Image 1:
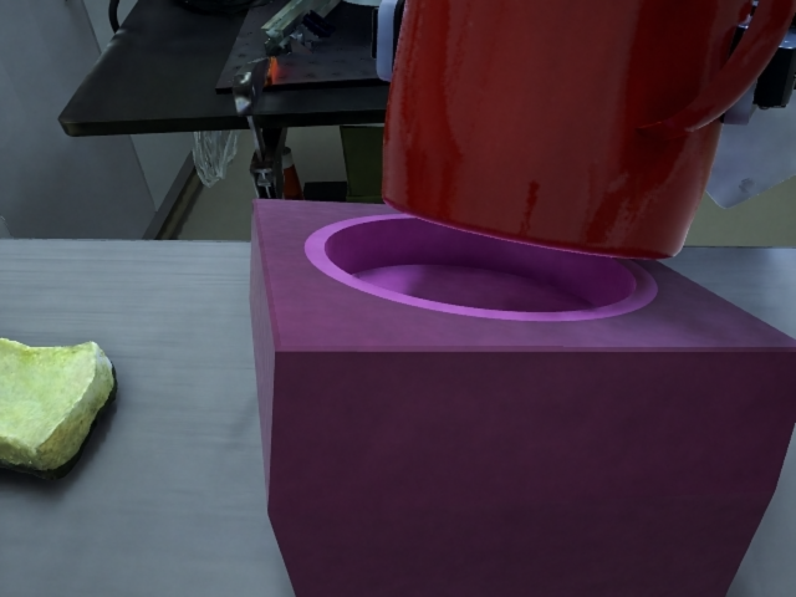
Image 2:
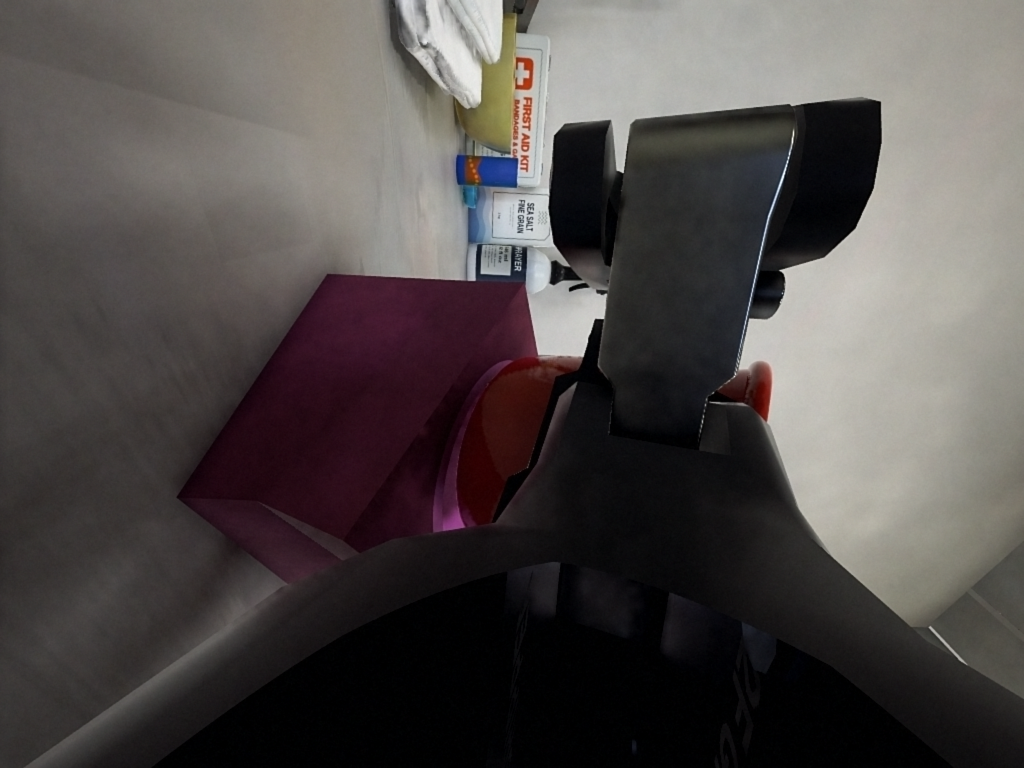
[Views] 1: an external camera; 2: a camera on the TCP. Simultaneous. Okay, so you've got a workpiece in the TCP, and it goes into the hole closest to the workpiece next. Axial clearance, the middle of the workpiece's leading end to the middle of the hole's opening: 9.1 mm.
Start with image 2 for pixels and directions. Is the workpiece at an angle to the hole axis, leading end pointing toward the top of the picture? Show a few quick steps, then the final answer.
Leading end at (514, 447)
10 mm back along its center line: (534, 453)
If it were straight, that would be at (535, 452)
The difference has a component of 0.9 px toward the bottom of the picture
At about 2.45 px/mm, that's 0.9 / 2.45 = 0.4 mm
Its tail end leans asin(0.4 / 10) = 2° that way, so its leading end points toward the top of the picture
=> Yes
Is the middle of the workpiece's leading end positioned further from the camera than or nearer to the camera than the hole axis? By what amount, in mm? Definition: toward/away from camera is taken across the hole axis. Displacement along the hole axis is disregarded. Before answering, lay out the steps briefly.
Image 2: leading end at (514, 447), hole at (497, 463)
Image 1: leading end at (523, 228), hole at (476, 256)
Let g be the gap along the axis, d the offset away from image 2's camera, and s the offset downward in image 2
s ≈ -8.2 mm
In image 2 it looks 5.2 mm out along the axis: 0.92 g + 0.4 d + 0.01 s = 5.2
In image 1 it looks 11.1 mm across the axis (right is positive): -0.66 d - 0.75 s = 11.1
Solving: g = 9.0 mm, d = -7.5 mm
=> 7.5 mm nearer
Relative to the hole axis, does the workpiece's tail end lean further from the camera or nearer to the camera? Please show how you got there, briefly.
If it were straight, the workpiece would be seen about 69° from end-on
It's seen about 61° from end-on
Its tail end leans 69 - 61 = 8° nearer to the camera, so its leading end points further from the camera
=> Nearer
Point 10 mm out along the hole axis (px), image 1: (481, 220)
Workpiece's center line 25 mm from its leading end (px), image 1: (542, 132)
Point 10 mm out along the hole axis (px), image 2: (517, 468)
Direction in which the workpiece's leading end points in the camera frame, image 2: [-0.84, -0.14, 0.52]
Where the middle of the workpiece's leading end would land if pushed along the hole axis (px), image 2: (495, 443)
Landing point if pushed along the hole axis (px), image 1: (518, 261)
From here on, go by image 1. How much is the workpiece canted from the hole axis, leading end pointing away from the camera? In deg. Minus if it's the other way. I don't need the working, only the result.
-7
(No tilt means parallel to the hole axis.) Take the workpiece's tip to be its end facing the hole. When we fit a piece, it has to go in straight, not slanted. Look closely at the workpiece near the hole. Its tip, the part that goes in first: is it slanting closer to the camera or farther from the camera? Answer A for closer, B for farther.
A
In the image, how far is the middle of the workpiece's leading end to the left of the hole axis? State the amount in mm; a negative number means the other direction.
-11.1
